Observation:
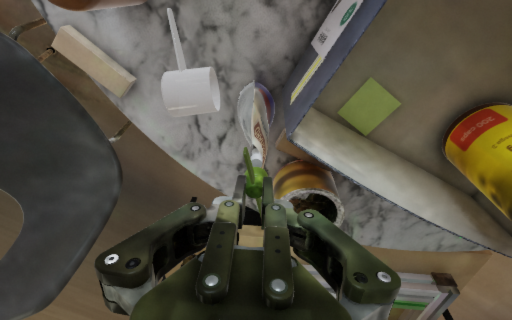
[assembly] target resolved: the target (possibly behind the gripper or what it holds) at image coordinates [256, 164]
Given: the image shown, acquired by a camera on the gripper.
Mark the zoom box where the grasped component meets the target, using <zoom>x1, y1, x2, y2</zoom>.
<zoom>200, 130, 300, 230</zoom>
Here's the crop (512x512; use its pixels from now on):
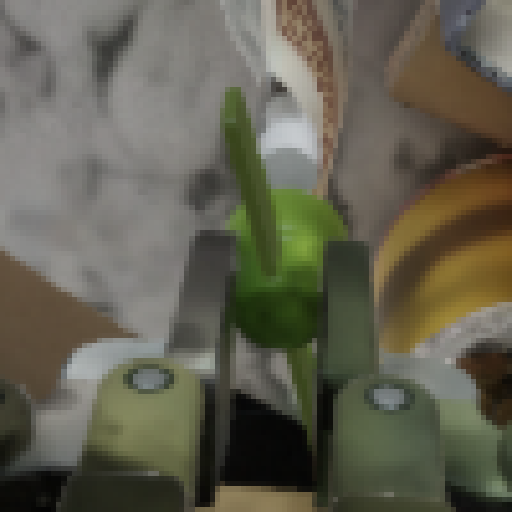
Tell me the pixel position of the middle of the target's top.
(287, 174)
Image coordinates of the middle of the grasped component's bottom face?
(287, 227)
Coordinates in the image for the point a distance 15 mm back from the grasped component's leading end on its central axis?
(282, 294)
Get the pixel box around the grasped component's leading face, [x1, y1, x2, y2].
[230, 181, 344, 271]
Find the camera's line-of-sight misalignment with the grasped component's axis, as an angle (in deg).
38.4
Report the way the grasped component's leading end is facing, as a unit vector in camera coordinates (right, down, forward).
[0.04, -0.58, 0.82]
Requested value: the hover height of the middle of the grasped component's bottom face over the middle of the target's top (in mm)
7.5
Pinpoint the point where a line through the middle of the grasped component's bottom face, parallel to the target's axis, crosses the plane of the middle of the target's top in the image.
(289, 199)
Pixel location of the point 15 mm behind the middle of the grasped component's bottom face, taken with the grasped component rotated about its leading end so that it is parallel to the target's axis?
(282, 291)
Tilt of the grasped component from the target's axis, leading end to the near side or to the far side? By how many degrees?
1.9° to the near side
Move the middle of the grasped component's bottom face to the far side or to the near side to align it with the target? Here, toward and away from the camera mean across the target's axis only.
near side
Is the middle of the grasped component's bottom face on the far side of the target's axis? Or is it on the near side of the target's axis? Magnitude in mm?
4.5 mm to the far side
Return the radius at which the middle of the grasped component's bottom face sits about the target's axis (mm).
4.6
